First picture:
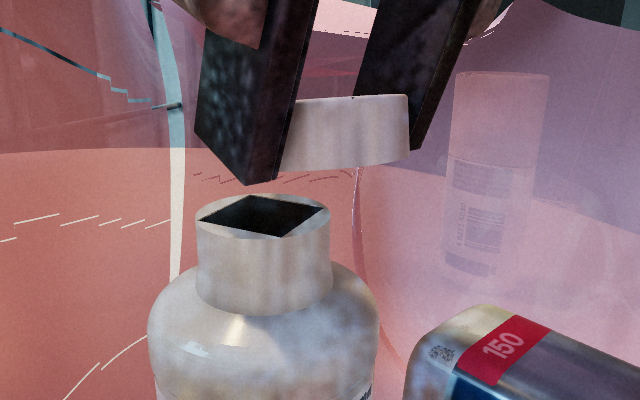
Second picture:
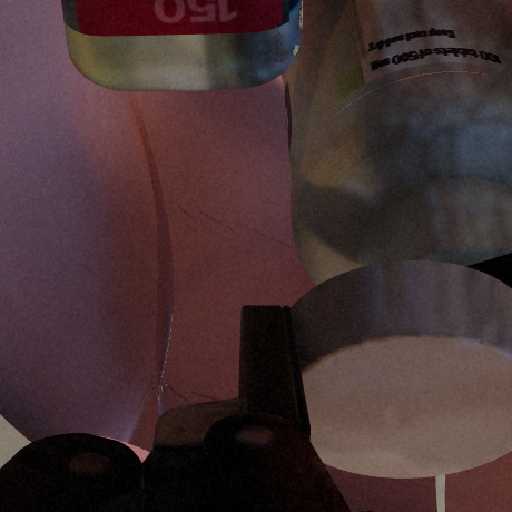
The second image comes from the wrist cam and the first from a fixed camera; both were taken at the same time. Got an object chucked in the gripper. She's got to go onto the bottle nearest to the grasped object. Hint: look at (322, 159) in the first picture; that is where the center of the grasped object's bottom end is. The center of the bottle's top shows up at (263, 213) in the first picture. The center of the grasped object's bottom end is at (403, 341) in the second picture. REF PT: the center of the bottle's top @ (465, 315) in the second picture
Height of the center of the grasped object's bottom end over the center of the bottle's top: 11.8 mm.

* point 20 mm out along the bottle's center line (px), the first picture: (261, 125)
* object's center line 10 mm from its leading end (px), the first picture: (319, 114)
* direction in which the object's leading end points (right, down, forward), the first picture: [0.07, 0.98, 0.18]
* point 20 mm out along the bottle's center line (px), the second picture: (488, 408)
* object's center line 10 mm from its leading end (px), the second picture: (409, 396)
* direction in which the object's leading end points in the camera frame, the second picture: [0.04, -0.74, 0.67]
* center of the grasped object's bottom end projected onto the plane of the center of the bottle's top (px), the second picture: (394, 289)
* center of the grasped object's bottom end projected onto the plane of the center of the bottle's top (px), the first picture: (322, 208)

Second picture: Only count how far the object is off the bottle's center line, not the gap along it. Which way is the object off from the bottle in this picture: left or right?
left

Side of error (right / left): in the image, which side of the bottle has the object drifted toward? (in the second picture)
Left

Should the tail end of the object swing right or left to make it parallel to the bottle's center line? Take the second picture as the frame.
right

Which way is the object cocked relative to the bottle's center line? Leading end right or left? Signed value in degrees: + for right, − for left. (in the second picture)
4

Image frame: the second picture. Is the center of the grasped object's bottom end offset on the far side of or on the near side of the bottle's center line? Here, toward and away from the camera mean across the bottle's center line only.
near side

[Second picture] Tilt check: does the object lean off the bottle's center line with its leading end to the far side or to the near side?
near side

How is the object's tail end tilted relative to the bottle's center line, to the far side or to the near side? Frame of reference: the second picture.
far side
